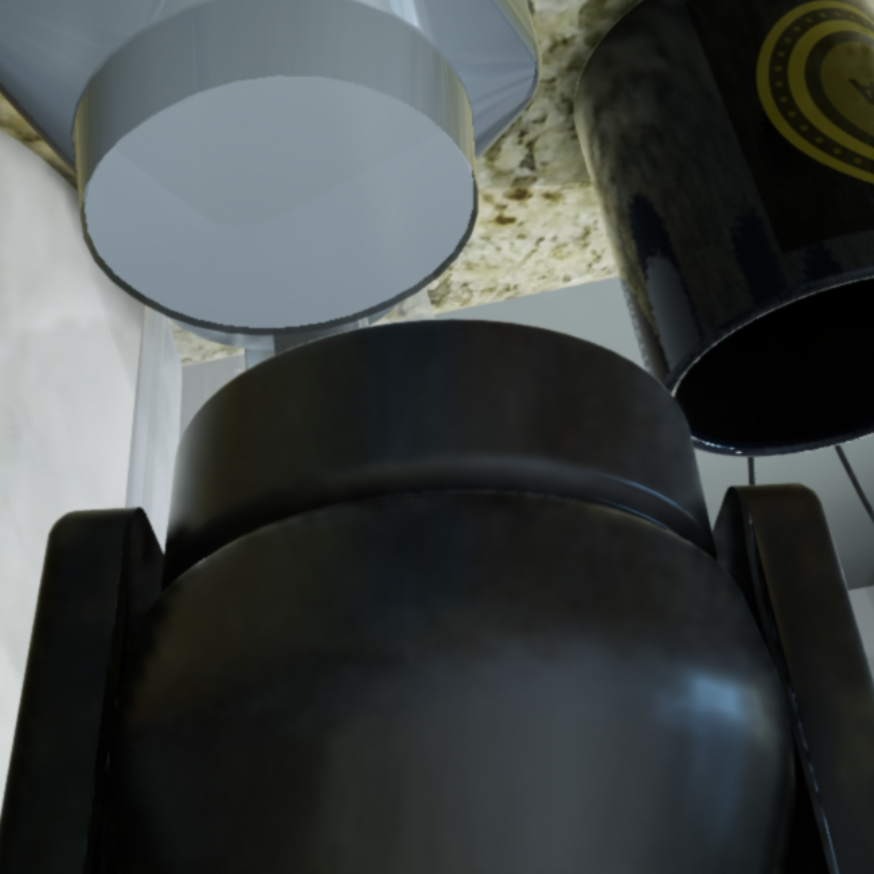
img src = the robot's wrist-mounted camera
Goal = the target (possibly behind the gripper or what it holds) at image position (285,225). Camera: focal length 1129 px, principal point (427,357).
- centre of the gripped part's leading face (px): (434,473)
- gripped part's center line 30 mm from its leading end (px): (453,807)
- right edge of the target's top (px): (481,201)
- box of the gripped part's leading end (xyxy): [175, 315, 688, 584]
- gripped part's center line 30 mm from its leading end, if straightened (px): (489,811)
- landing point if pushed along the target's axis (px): (391,213)
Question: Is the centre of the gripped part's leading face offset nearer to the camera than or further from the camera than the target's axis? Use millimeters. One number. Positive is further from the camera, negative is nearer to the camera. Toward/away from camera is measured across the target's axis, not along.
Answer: 0
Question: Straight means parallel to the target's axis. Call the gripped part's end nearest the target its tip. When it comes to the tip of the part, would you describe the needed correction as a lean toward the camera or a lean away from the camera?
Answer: Toward
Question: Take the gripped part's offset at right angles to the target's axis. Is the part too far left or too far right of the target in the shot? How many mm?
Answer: Right, 11 mm
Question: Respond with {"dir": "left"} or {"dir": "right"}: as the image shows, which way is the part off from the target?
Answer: {"dir": "right"}
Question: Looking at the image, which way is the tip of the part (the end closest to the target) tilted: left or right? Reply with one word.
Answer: right
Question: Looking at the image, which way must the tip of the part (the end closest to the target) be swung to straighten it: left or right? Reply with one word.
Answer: left
